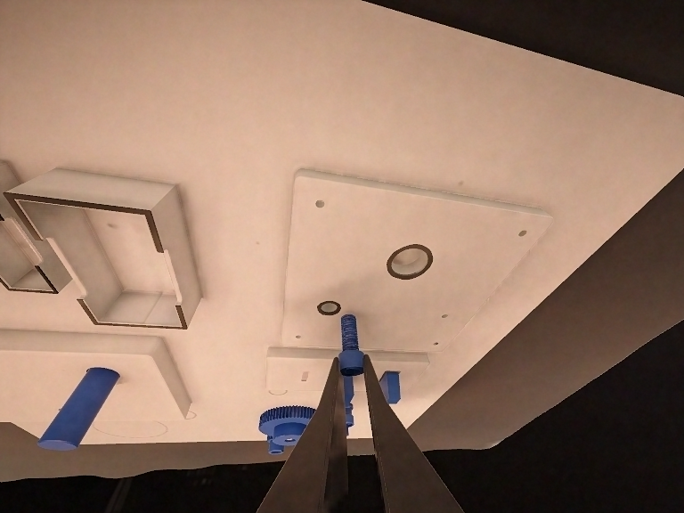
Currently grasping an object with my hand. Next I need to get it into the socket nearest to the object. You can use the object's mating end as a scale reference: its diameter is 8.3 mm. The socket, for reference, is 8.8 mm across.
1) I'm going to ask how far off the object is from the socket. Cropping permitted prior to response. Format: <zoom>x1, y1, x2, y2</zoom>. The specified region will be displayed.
<zoom>280, 280, 390, 390</zoom>
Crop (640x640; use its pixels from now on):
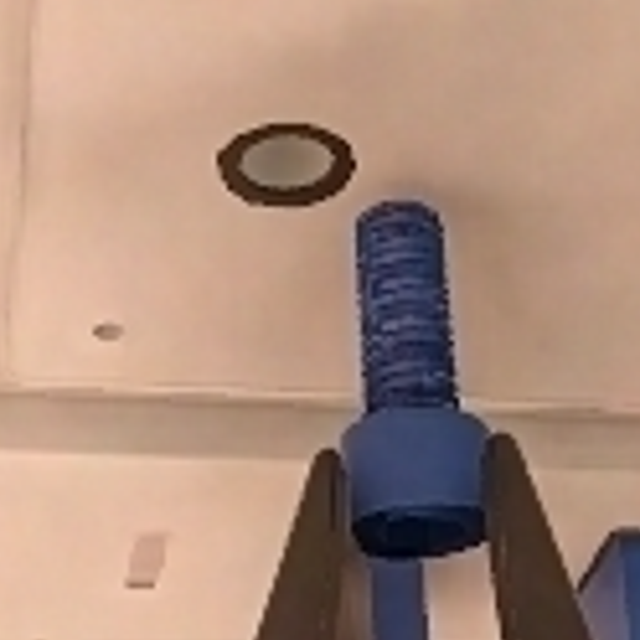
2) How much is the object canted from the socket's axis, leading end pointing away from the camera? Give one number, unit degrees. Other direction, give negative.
-6
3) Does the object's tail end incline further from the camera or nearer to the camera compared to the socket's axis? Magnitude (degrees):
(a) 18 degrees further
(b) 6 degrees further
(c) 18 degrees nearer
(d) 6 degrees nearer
b
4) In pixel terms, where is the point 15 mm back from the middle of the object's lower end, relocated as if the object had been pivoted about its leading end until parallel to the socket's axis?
(413, 366)
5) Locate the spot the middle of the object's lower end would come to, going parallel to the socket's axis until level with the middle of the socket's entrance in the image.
(395, 197)
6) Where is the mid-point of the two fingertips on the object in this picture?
(429, 495)
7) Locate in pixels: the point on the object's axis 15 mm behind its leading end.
(410, 376)
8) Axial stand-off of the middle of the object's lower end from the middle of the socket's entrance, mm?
3.0 mm
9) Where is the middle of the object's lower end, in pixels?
(398, 222)
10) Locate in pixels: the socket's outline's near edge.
(283, 135)
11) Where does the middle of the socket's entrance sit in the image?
(287, 166)
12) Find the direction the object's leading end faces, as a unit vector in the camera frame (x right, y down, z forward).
[-0.05, -0.73, 0.69]
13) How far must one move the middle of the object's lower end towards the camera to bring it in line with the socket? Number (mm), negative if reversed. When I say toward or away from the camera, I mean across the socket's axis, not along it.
5.9
